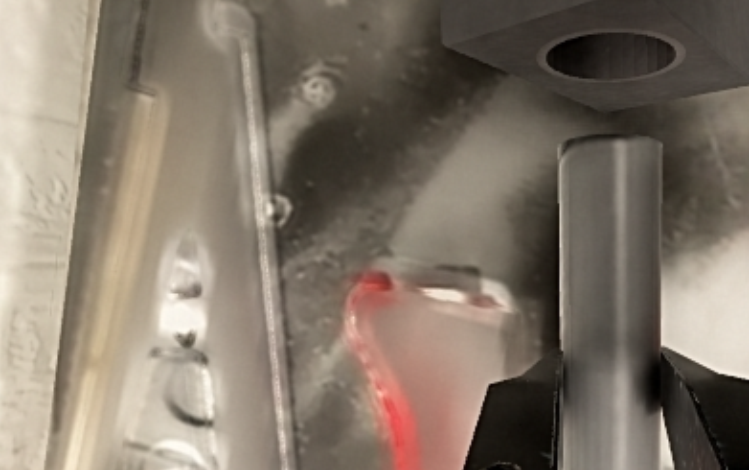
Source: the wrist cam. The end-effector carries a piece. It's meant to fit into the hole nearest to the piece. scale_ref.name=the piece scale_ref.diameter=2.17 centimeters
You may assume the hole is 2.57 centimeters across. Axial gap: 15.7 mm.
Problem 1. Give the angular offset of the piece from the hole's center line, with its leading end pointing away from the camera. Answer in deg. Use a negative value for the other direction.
1
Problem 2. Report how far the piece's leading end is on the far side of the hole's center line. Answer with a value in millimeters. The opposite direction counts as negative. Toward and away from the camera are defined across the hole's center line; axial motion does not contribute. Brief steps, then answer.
Leading end at (610, 147), hole at (610, 58)
Gap along the axis ≈ 15.7 mm
Pushed straight in, it lands at (609, 69)
Its miss has a component of 10.7 px away from the camera
Scale that way ≈ 1.72 px/mm
Offset = 10.7 / 1.72 = 6.2 mm
Answer: 6.2
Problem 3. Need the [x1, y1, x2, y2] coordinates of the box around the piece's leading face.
[558, 133, 661, 158]
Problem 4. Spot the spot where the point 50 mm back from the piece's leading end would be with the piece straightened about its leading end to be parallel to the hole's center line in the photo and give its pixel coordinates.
(612, 379)
